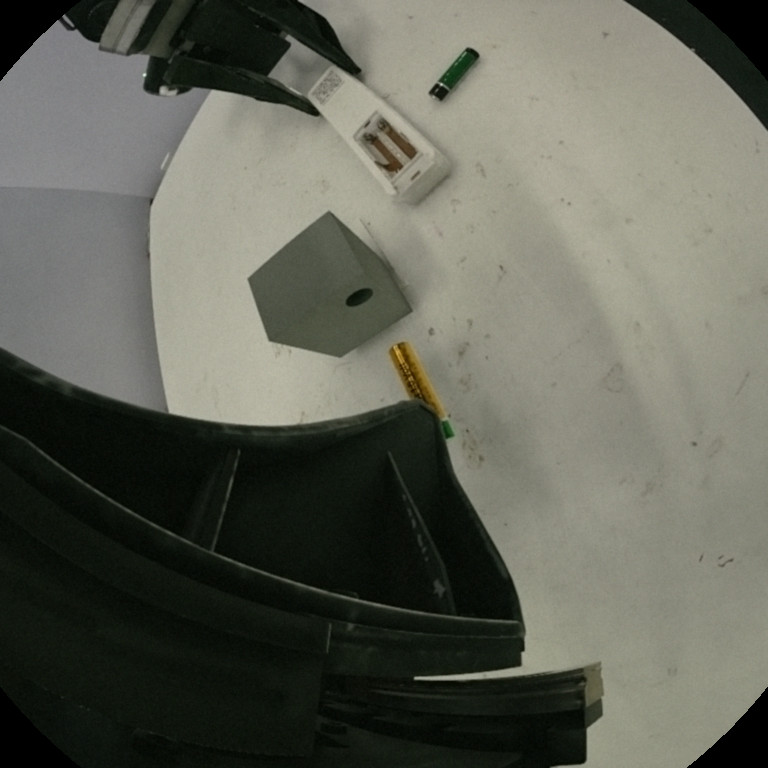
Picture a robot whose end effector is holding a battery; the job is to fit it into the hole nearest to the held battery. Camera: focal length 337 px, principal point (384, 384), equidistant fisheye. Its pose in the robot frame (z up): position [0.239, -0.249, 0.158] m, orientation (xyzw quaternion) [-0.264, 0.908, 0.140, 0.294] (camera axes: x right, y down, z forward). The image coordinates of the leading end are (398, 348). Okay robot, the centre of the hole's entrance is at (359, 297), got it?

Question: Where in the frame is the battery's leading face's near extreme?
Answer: (396, 343)

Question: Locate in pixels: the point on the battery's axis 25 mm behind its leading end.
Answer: (424, 401)

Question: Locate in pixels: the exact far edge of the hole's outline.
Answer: (362, 303)

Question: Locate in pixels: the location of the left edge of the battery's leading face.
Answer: (387, 354)

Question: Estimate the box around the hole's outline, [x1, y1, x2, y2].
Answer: [345, 288, 373, 306]

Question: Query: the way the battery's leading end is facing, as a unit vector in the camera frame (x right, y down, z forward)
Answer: [-0.37, -0.85, 0.38]

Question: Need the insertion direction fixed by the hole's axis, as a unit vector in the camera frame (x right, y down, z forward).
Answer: [-0.43, -0.87, 0.22]

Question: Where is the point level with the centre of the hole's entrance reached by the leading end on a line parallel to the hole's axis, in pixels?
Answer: (370, 295)

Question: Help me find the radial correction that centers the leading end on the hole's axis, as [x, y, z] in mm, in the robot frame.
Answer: [1.1, 2.1, 5.3]

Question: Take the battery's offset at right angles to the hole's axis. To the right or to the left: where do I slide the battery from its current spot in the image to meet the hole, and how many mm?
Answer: To the left, 5 mm

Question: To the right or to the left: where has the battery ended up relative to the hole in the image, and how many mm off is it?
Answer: To the right, 5 mm

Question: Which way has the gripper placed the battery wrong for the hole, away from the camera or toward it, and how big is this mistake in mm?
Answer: Away from the camera, 3 mm.

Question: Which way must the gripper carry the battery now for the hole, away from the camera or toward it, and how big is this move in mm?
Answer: Toward the camera, 3 mm.

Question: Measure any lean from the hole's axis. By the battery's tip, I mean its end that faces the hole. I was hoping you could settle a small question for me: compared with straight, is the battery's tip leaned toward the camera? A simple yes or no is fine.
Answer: No

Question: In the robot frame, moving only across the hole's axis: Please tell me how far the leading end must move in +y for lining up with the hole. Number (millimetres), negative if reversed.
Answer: 2

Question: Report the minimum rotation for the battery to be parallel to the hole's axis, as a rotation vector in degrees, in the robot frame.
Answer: [-4, -8, -4]

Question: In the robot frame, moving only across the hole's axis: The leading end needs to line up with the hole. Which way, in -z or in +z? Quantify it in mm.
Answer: +z, 5 mm
